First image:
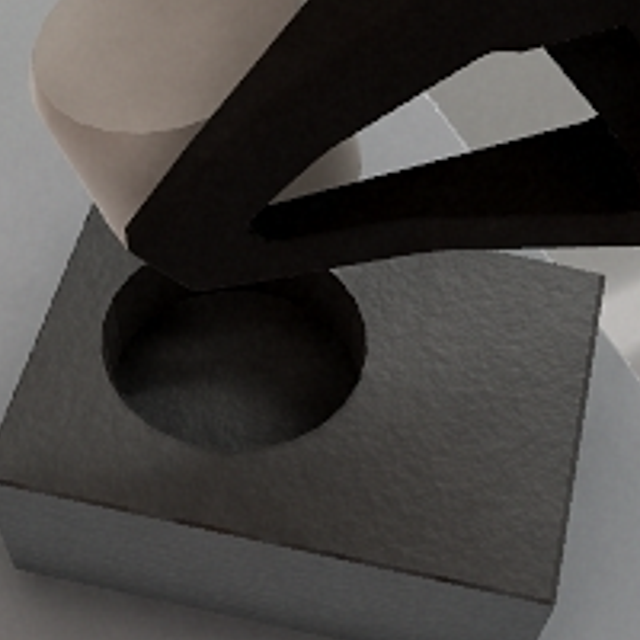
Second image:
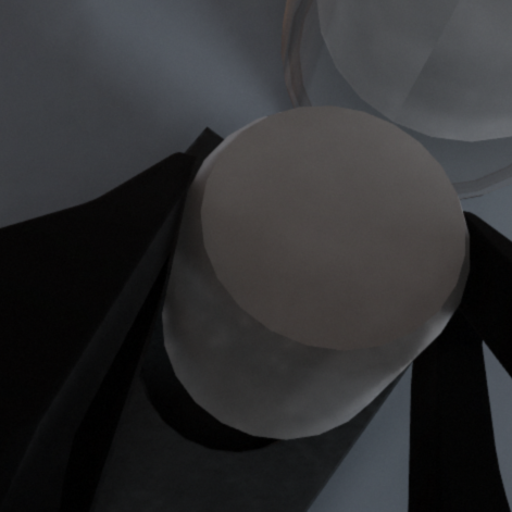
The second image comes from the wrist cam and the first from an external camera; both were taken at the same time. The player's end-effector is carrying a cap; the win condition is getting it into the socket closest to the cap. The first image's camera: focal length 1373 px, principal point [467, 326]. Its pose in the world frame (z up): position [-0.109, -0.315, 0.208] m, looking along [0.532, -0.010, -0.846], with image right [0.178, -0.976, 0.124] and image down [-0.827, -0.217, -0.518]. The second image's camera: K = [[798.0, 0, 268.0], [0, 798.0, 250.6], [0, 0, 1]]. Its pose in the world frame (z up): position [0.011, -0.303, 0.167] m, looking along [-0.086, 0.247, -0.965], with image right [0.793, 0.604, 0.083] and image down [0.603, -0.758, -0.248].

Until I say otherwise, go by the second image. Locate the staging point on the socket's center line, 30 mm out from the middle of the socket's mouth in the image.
[253, 313]
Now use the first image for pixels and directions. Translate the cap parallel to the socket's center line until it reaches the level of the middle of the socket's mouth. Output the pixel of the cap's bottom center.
[236, 315]
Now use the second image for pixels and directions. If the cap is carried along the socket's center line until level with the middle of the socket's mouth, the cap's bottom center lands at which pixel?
[264, 349]
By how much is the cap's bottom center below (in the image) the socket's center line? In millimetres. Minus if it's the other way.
+1.8
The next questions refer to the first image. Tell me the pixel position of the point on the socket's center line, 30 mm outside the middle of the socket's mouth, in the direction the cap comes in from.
[231, 234]
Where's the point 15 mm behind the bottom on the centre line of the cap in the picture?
[200, 105]
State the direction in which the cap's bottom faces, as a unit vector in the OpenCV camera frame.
[0.13, 0.52, 0.85]
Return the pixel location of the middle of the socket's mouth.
[235, 338]
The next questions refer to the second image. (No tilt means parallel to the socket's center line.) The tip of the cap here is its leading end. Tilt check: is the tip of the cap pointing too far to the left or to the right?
left
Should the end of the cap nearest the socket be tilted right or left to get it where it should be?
right
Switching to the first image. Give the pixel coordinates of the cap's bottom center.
[231, 174]
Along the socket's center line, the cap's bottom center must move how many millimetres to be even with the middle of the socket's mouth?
38.5 mm
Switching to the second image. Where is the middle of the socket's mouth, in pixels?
[243, 339]
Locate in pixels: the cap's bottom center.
[284, 316]
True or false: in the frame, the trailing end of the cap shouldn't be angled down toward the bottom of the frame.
False
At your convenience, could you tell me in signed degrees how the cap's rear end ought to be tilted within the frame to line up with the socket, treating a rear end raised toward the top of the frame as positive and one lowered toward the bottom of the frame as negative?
-13.2°
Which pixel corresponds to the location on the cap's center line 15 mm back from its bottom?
[308, 272]
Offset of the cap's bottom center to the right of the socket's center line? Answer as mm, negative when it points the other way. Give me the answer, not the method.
+4.2
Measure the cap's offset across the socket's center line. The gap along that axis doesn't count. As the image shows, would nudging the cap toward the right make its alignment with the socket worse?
Yes
